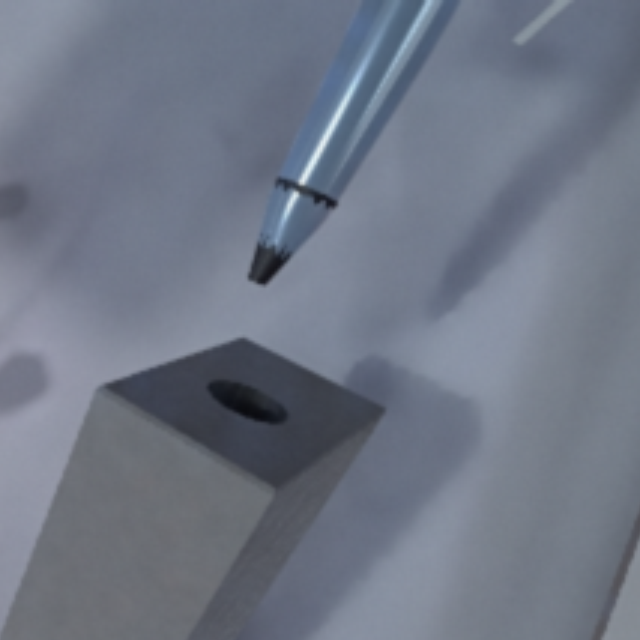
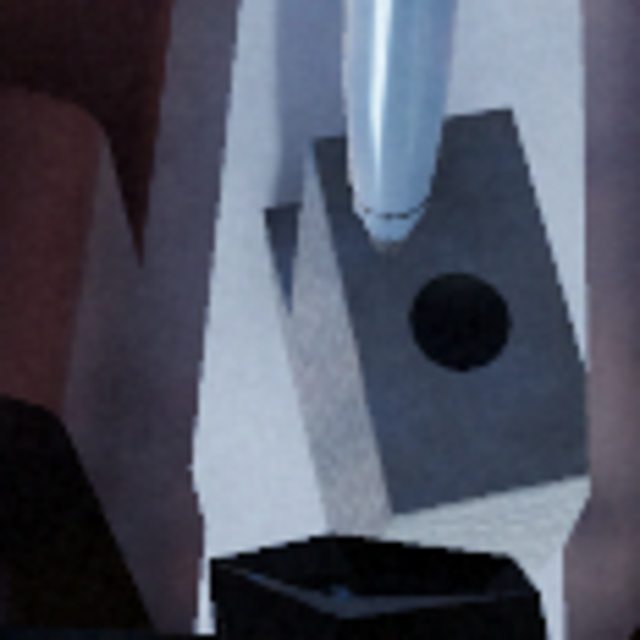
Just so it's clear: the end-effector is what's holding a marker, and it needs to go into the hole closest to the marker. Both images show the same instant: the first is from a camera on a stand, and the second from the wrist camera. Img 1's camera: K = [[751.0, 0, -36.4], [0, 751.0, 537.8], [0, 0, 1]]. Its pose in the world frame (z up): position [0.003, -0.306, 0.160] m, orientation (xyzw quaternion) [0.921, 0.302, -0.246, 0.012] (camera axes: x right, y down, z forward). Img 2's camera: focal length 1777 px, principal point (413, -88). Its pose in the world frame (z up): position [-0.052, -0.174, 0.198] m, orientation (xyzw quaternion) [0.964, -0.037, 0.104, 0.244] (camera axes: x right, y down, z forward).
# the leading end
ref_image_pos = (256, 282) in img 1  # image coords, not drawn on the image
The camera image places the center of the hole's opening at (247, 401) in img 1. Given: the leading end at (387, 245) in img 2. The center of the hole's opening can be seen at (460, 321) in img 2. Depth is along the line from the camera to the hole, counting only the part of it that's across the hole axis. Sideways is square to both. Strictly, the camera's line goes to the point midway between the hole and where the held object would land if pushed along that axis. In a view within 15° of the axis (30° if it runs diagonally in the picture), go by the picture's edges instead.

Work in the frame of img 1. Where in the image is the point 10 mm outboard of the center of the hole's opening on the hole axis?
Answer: (291, 319)
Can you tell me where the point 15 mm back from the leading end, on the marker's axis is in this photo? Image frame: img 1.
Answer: (331, 146)
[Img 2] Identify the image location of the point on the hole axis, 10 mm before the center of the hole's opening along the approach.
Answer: (473, 285)
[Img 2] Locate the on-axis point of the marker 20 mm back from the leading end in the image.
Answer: (395, 116)
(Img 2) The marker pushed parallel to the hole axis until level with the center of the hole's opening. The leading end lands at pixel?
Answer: (378, 284)
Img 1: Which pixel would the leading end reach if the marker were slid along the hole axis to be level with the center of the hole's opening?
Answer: (215, 366)
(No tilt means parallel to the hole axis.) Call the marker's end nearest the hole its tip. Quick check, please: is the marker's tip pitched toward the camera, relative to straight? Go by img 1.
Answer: Yes
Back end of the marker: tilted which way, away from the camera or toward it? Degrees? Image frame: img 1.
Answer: Away from the camera, 11.0°
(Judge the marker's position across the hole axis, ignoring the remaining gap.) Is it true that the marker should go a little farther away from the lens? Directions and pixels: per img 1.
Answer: No
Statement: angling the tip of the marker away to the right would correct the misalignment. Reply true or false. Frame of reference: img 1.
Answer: true
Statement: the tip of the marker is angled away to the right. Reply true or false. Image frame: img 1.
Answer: false
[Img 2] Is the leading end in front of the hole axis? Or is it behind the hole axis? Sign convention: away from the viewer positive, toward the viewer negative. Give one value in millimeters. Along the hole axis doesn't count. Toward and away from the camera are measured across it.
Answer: +1
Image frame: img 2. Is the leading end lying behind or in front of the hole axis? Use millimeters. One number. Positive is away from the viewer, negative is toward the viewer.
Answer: +1
